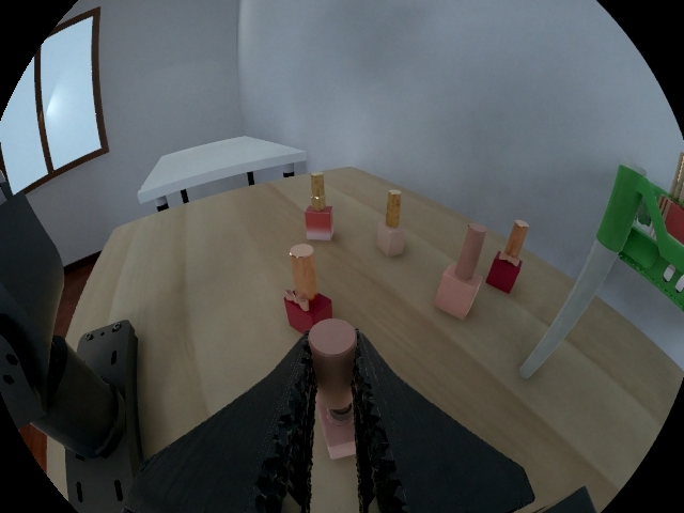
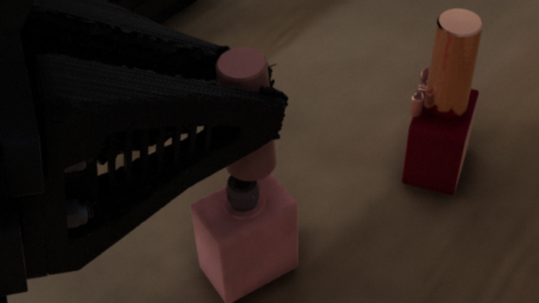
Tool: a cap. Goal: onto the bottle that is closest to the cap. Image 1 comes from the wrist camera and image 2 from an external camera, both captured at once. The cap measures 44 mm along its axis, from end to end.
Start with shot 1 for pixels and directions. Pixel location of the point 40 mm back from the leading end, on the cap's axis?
[332, 342]
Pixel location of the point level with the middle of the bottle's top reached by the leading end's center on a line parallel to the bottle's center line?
[335, 397]
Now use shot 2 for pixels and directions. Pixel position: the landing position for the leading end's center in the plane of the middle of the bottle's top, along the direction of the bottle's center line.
[251, 173]
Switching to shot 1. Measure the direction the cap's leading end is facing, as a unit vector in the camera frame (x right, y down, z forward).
[0.00, 0.82, 0.58]
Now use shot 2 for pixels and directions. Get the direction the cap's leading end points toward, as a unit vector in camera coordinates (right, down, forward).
[0.05, 0.68, 0.73]
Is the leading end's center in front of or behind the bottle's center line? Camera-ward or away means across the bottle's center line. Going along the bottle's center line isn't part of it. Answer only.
Behind
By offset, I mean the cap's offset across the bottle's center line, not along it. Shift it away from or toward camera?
Toward
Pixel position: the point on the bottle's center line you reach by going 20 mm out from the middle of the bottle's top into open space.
[238, 140]
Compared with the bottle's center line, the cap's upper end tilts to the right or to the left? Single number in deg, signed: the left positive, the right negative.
1
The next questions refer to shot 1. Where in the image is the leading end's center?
[335, 392]
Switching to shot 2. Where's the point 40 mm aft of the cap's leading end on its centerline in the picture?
[242, 72]
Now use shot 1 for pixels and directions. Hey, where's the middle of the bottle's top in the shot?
[341, 405]
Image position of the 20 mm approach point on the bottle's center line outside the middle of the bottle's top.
[340, 386]
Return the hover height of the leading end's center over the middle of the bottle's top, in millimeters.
6.0 mm
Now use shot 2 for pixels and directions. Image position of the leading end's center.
[250, 161]
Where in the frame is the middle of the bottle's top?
[242, 181]
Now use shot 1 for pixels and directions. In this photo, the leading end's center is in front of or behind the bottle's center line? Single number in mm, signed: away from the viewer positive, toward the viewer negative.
4.2
